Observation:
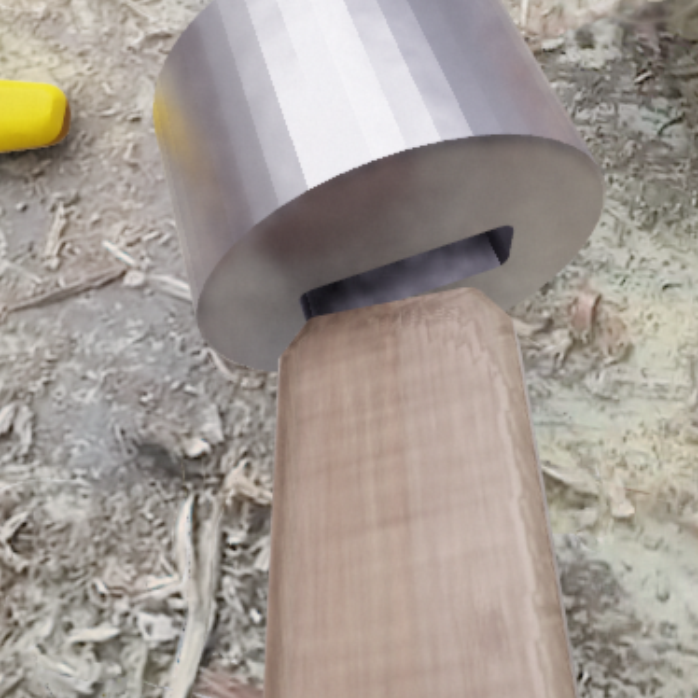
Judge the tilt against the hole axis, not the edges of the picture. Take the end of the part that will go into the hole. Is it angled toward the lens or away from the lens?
Away from the lens
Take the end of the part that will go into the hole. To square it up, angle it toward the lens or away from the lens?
Toward the lens
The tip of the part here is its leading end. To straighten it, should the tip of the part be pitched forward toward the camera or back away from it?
The tip should be pitched forward toward the camera.
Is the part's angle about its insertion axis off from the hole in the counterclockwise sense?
Yes.
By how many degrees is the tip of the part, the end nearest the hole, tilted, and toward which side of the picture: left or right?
14° to the right
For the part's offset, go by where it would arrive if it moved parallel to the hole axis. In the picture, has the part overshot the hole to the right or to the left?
It has overshot to the left.
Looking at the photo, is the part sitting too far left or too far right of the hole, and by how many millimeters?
Too far left, 5 mm
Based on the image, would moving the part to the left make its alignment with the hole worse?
Yes
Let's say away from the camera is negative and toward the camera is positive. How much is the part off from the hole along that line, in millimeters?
+8 mm
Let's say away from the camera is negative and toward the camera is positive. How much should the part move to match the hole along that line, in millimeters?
-8 mm
